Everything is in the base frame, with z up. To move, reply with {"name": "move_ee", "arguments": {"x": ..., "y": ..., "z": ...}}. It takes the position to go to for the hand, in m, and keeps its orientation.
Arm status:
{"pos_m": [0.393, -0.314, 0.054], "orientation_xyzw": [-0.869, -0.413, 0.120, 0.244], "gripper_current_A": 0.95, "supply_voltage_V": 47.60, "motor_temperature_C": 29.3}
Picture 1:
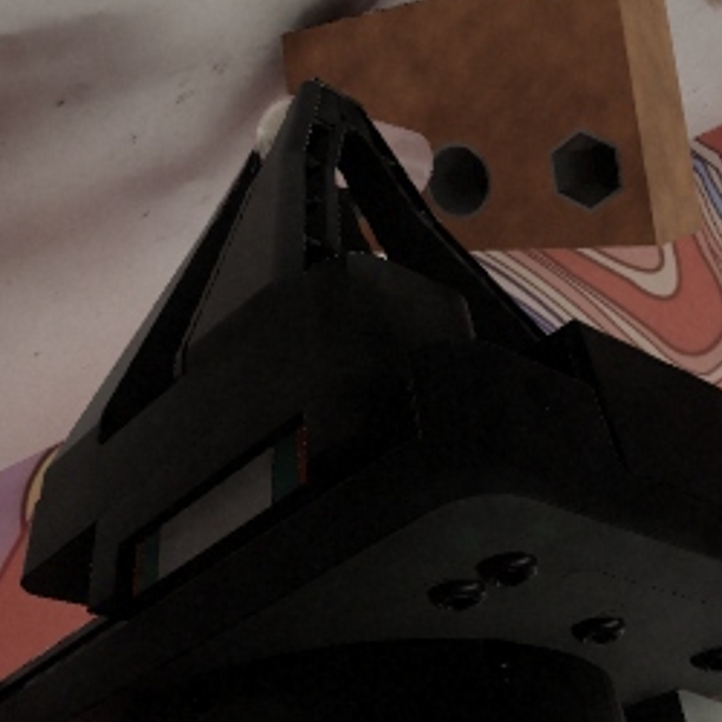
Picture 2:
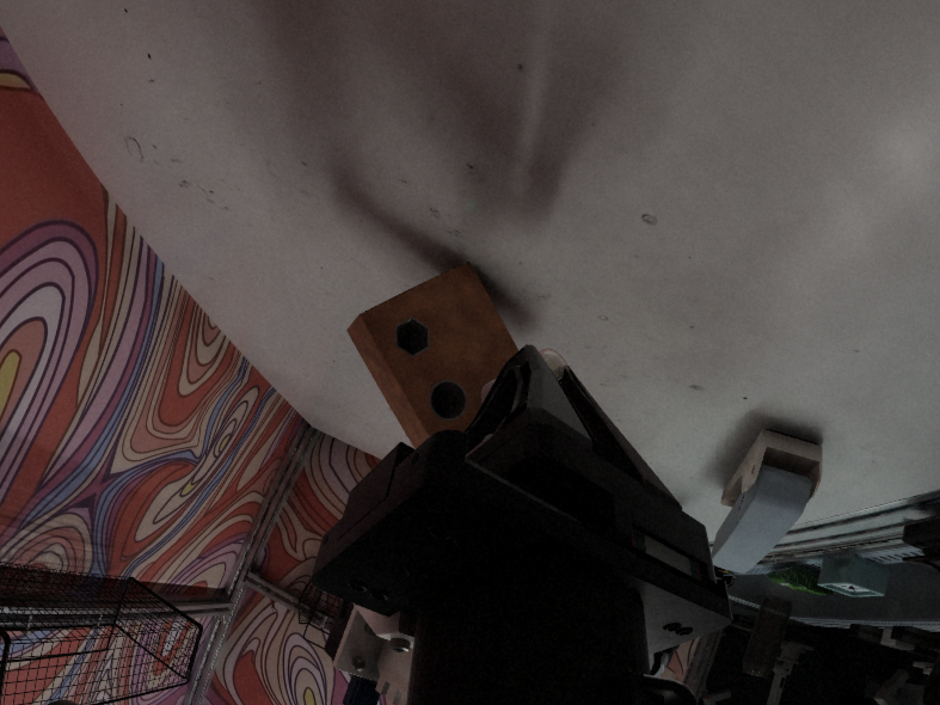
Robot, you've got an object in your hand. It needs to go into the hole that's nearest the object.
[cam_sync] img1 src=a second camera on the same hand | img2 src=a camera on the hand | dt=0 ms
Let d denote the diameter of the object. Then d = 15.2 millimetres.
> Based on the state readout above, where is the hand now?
[0.393, -0.314, 0.054]

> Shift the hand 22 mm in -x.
{"name": "move_ee", "arguments": {"x": 0.371, "y": -0.314, "z": 0.054}}
